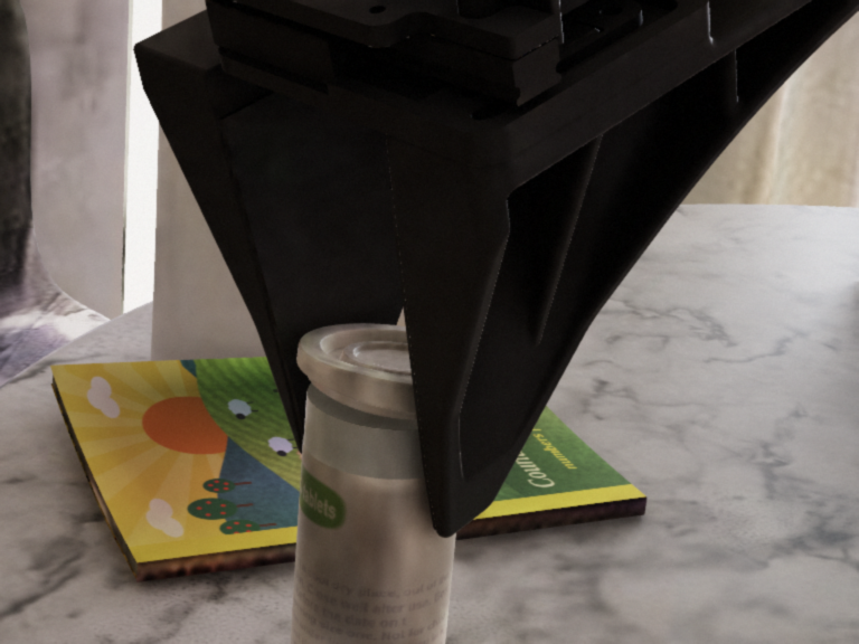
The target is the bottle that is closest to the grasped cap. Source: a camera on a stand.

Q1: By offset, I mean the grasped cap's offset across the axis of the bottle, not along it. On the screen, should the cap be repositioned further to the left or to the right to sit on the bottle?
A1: It should be repositioned further to the left.
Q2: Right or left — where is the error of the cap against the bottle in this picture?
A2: Right
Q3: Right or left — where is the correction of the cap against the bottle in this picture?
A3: Left
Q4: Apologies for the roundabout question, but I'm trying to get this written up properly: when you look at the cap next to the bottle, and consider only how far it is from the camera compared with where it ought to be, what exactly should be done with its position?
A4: Move it closer to the camera
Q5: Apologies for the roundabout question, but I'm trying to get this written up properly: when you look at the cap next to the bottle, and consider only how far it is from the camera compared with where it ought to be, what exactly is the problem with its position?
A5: It's too far from the camera
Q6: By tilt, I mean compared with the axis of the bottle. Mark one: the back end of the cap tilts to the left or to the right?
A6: right
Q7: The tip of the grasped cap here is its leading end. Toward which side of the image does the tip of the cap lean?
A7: Left
